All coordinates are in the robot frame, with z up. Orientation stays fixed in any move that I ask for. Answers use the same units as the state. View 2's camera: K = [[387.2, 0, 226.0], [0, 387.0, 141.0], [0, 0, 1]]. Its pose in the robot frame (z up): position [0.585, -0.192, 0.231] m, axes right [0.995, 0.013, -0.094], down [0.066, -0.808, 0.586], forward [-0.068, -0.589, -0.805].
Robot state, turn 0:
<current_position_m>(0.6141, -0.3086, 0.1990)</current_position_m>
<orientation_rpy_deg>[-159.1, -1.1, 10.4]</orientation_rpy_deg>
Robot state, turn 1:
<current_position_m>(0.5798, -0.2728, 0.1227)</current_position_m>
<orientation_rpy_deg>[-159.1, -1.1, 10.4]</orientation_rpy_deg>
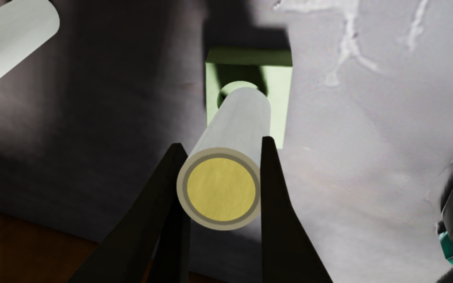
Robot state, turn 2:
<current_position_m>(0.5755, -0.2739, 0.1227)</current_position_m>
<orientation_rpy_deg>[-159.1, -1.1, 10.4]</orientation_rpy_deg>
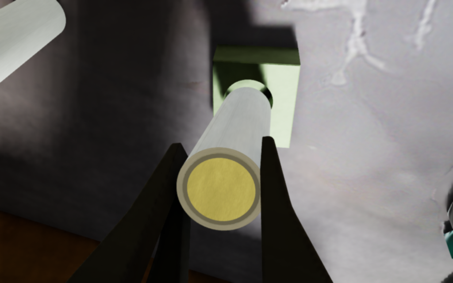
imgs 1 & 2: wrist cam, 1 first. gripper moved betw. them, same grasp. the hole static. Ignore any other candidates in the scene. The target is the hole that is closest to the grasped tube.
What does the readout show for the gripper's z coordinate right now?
0.1227 m
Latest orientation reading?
[-159.1, -1.1, 10.4]
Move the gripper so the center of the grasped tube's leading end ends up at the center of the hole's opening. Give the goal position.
(0.5761, -0.2737, 0.1118)
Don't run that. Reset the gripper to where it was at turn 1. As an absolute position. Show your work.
Now at (0.5755, -0.2739, 0.1227)
Move by (0.0043, 0.0011, 0.0000)
x: 0.5755 + 0.0043 = 0.5798
y: -0.2739 + 0.0011 = -0.2728
z: 0.1227 + 0.0000 = 0.1227
So: (0.5798, -0.2728, 0.1227)
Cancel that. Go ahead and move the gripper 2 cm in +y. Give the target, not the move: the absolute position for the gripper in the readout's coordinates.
(0.5755, -0.2539, 0.1227)
